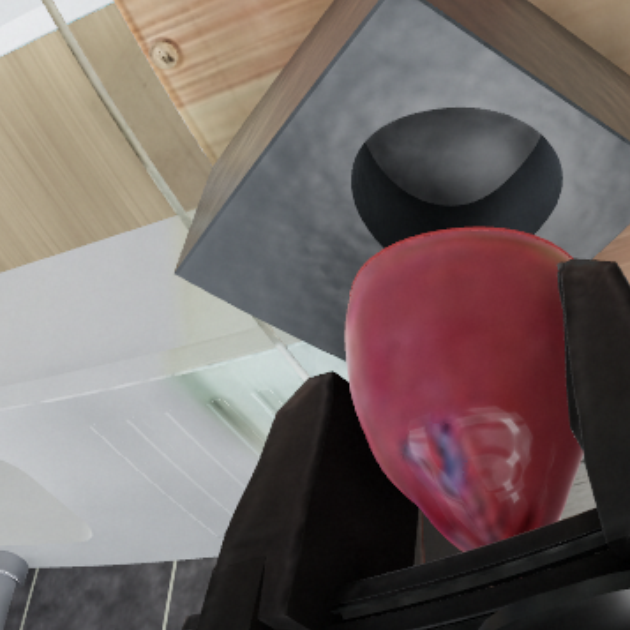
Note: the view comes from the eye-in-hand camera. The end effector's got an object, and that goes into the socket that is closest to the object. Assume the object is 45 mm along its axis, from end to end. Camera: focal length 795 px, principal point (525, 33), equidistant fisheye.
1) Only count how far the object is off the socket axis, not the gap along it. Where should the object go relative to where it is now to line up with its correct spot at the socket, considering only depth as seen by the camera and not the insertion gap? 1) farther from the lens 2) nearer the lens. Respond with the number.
2
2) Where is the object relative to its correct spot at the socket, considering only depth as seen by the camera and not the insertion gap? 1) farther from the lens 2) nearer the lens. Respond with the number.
1
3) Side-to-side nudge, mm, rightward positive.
-1 mm
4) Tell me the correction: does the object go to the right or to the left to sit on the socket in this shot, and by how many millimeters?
To the left, 1 millimeter
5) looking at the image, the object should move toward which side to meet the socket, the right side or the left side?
the left side
